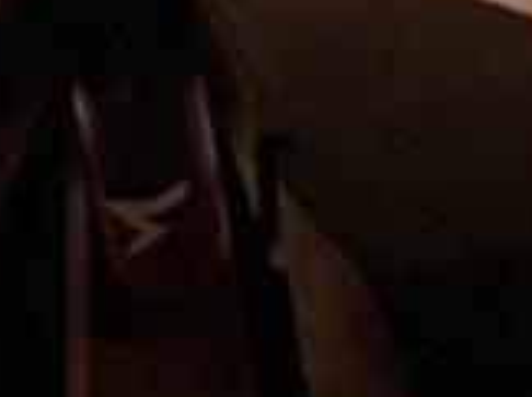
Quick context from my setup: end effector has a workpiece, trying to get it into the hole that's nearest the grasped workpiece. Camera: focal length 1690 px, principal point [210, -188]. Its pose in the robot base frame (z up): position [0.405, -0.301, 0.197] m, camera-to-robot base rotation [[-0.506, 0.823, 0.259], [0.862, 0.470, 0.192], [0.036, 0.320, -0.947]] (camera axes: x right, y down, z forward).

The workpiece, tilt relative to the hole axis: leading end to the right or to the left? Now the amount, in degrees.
1.1° left
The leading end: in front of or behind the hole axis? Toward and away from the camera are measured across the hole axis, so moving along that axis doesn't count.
behind
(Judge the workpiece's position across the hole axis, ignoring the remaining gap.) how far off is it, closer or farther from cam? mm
farther, 1.6 mm
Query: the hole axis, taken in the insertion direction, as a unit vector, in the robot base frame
[0.72, 0.55, -0.42]
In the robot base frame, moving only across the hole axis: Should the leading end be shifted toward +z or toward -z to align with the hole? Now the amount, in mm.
1.9 mm +z
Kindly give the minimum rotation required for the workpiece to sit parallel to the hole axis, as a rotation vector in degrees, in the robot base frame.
[1, 0, 1]
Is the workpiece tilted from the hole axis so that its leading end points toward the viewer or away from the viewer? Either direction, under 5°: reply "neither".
neither
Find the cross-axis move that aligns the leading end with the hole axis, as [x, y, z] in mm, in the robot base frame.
[2.7, -2.1, 1.9]
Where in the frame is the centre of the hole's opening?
[133, 279]
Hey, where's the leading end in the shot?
[169, 253]
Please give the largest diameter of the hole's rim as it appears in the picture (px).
140
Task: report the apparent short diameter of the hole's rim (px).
121
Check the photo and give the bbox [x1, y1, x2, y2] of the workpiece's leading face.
[111, 202, 228, 306]
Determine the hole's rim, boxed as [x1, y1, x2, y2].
[64, 219, 201, 343]
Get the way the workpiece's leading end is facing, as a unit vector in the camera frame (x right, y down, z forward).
[0.07, 0.71, 0.70]
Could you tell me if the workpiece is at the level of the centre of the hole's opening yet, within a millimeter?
yes
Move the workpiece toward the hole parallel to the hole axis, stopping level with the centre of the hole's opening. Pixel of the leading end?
[169, 253]
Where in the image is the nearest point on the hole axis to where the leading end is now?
[133, 279]
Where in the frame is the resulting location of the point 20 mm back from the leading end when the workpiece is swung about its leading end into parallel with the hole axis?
[142, 118]
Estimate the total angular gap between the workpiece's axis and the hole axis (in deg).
1.2
